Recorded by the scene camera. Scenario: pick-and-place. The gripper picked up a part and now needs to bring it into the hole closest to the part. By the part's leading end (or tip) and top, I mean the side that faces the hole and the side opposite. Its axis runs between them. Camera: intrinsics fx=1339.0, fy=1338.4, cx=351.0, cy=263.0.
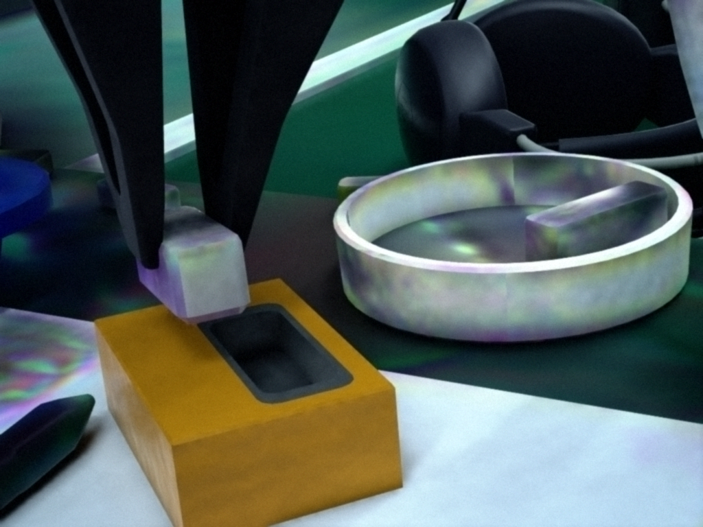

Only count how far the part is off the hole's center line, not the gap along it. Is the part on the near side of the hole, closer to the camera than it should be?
No

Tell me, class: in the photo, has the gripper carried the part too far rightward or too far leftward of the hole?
It has carried it too far leftward.

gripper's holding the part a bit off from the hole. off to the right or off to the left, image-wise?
to the left

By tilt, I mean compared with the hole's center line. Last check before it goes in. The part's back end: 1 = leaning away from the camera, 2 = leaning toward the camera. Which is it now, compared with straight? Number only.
1
